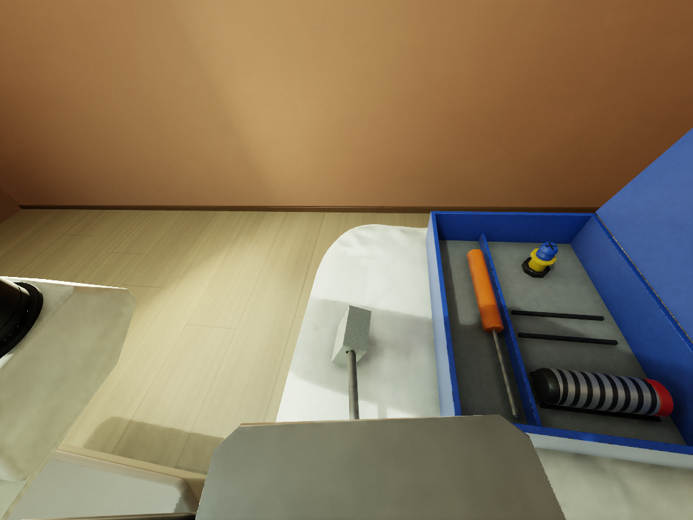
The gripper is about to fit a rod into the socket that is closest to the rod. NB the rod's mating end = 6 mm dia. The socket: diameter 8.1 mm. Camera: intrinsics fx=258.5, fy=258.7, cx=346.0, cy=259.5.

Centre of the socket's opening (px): (351, 353)
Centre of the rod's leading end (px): (351, 350)
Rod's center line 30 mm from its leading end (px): (353, 397)
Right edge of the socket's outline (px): (356, 353)
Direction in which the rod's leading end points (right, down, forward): [-0.03, -0.76, 0.64]

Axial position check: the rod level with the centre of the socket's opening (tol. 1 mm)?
Yes
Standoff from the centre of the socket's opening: 0.5 mm
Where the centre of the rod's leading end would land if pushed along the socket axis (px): (351, 350)
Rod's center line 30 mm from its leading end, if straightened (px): (344, 396)

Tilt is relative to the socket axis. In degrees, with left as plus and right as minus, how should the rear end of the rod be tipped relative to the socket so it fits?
+11°

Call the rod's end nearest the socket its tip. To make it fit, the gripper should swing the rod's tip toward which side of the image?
Right

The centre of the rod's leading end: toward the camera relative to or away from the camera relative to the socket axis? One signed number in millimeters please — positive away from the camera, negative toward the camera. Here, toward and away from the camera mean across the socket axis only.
-5.6

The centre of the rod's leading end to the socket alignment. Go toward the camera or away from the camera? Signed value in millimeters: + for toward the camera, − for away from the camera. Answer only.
-5.6
